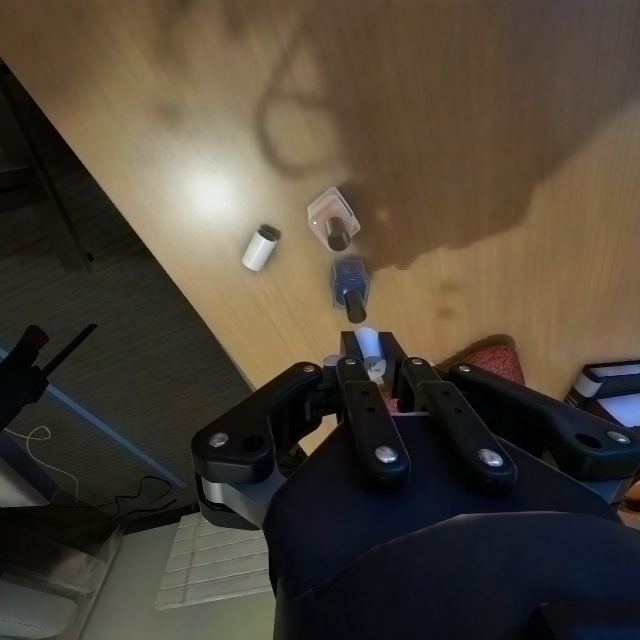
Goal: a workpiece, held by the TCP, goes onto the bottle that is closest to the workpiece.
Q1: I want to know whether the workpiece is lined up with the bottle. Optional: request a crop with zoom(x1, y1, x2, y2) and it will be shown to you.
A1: zoom(320, 300, 420, 400)
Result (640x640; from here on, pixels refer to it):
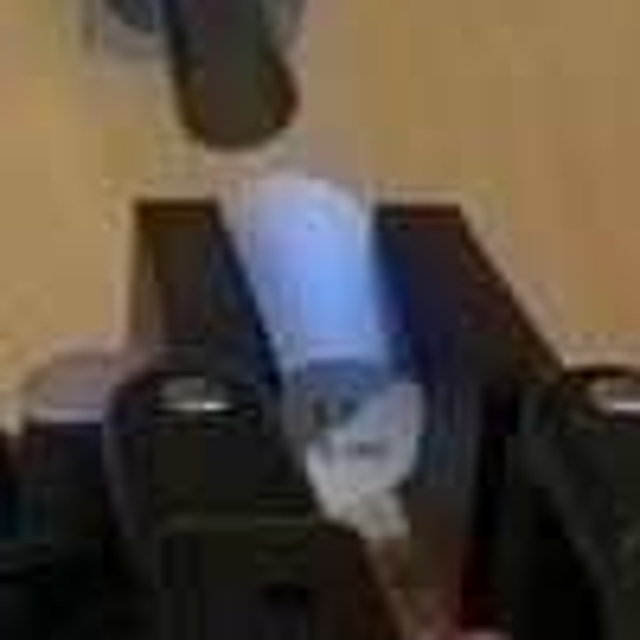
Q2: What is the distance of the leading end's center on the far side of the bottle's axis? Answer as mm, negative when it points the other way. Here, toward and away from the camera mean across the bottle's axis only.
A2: +1.7
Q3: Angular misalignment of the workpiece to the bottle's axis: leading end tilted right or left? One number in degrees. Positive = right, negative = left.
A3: +1
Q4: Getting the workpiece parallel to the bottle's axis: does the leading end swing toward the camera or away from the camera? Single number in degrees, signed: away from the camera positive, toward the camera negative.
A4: -5
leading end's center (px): (282, 250)
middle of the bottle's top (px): (237, 101)
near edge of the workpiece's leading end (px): (262, 177)
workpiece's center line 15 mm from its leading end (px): (307, 345)
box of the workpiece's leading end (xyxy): [193, 174, 372, 324]
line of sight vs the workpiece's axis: 35°
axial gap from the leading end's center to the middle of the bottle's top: 23.4 mm
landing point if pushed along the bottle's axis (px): (244, 113)
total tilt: 5°
